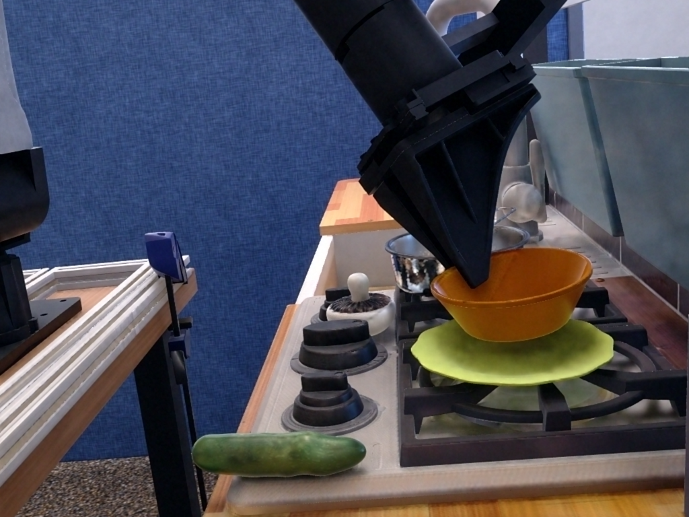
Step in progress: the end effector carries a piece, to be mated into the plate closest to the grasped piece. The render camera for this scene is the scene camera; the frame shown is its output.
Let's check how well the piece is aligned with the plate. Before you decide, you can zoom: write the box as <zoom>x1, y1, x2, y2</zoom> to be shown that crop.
<zoom>390, 160, 670, 440</zoom>
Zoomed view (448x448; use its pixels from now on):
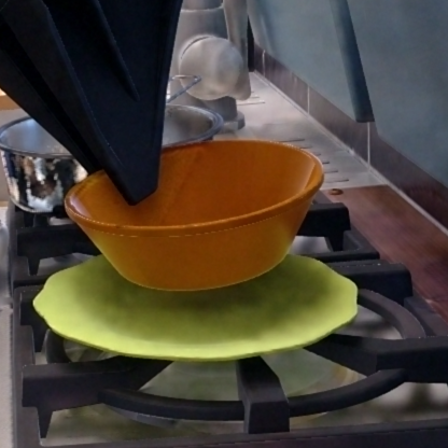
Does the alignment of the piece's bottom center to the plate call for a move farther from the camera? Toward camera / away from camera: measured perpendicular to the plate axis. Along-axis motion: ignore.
no
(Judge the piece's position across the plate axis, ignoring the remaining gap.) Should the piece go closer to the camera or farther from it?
Closer
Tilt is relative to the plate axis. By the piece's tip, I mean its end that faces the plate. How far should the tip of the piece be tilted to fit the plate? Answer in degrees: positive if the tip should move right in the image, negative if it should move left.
-4°
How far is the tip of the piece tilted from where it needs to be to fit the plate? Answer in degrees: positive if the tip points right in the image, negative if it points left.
+4°
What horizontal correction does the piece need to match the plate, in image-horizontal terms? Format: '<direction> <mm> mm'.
right 0.8 mm
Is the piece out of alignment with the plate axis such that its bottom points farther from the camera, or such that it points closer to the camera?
farther
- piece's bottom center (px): (202, 259)
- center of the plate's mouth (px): (206, 297)
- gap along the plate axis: 6.3 mm
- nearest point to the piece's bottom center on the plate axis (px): (205, 278)
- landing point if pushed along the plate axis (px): (203, 277)
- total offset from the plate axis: 18.2 mm
